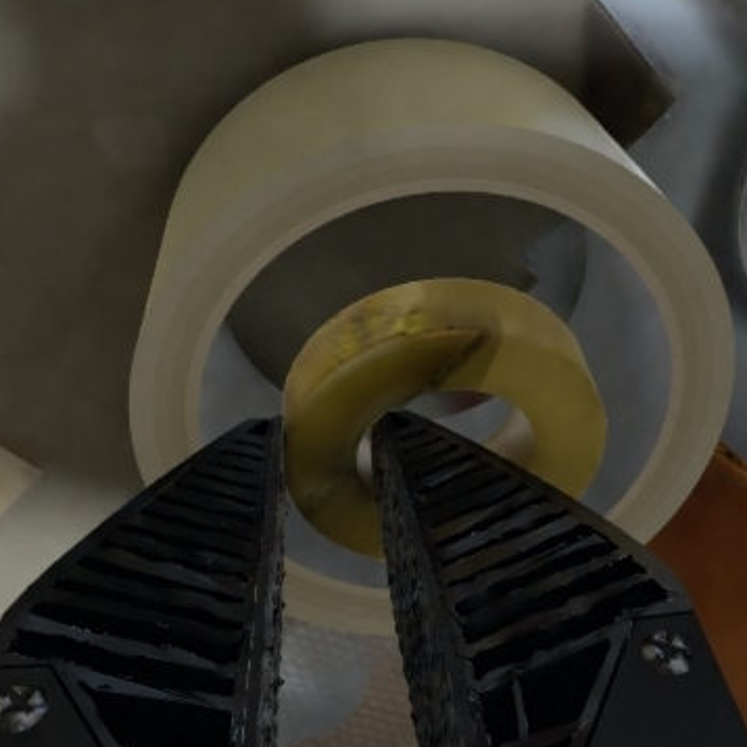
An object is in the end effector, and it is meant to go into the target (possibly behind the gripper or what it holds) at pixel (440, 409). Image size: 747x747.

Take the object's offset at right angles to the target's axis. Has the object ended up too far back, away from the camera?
No
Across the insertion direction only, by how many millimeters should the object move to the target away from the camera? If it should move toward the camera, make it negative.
+5 mm
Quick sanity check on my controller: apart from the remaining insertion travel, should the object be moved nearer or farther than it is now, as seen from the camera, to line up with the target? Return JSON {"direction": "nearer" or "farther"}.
{"direction": "farther"}
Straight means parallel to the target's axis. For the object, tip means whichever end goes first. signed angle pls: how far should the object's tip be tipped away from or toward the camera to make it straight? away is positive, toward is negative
+8.2°
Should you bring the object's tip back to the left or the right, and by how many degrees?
The left, 1.8°
